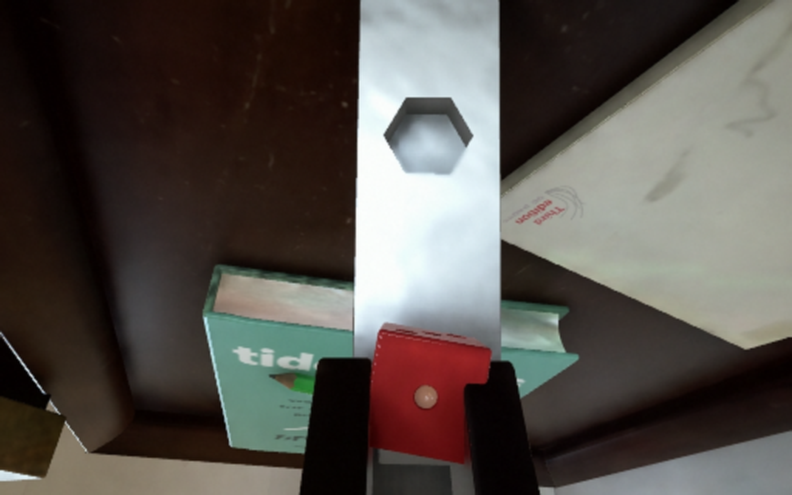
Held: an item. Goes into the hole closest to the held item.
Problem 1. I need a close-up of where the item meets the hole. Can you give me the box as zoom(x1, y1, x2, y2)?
zoom(210, 125, 580, 495)
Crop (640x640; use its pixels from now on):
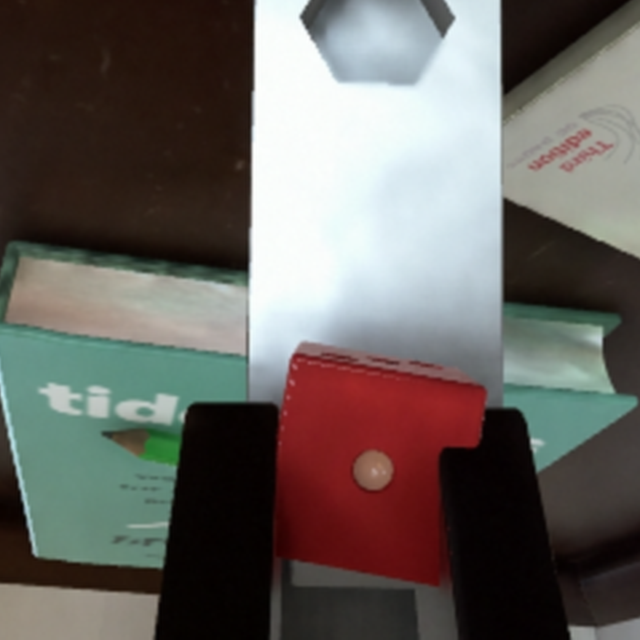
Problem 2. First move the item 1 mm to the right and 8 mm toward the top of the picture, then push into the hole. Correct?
Not yet. That move goes the wrong way. Turn the item 9 degrees anticlockwise, as seen from its rear end. Shift the item 1 mm to the right and 8 mm toward the bottom of the picture. Then guide it straight in.
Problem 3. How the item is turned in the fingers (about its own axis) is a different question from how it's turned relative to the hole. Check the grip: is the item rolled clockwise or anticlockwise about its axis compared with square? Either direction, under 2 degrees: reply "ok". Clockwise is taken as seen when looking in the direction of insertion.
clockwise
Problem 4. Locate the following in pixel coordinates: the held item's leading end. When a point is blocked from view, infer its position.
(366, 436)
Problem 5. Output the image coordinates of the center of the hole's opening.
(373, 503)
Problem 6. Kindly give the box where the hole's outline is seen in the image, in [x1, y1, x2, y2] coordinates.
[290, 418, 455, 589]
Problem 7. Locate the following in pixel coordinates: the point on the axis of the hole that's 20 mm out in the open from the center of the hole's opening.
(385, 567)
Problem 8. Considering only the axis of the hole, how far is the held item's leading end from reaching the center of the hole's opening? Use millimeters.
Hard to tell when looking along the axis: roughly 2 to 13 mm. A look from the side would help.
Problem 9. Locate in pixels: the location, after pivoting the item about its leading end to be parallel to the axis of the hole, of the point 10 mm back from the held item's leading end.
(370, 457)
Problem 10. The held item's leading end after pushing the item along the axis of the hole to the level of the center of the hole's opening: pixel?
(363, 423)
